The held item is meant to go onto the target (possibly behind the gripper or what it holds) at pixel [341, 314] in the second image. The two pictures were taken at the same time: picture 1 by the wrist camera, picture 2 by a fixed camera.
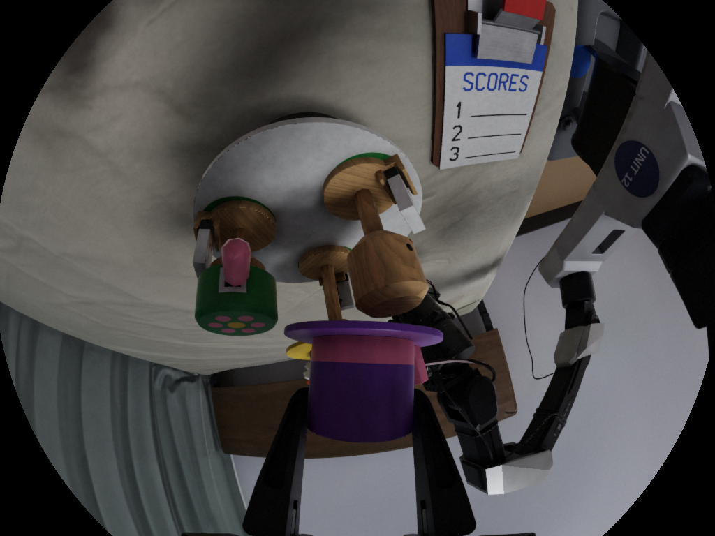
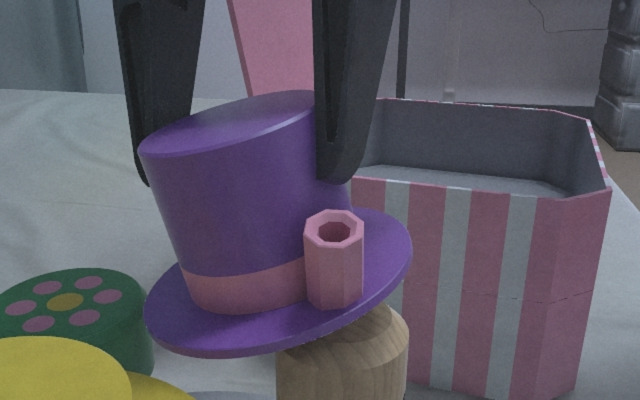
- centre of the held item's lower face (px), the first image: (363, 336)
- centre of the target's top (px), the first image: (395, 307)
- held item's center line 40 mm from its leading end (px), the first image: (360, 417)
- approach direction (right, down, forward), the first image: [-0.19, -0.86, 0.48]
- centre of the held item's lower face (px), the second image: (278, 274)
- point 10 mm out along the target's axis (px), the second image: (342, 282)
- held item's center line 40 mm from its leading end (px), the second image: (237, 140)
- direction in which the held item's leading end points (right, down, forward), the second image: [0.25, 0.90, 0.35]
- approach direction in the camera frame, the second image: [-0.01, 0.93, 0.37]
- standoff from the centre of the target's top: 10.3 mm
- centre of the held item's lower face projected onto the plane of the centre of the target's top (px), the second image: (279, 305)
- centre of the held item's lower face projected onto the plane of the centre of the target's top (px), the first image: (359, 316)

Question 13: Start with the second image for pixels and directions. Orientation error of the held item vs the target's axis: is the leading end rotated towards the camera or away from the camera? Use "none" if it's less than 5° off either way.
none

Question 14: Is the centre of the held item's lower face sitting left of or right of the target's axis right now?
left

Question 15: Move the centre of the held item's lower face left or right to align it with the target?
right

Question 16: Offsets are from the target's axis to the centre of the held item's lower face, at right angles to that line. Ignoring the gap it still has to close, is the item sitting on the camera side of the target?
No

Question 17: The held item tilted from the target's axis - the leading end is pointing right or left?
right
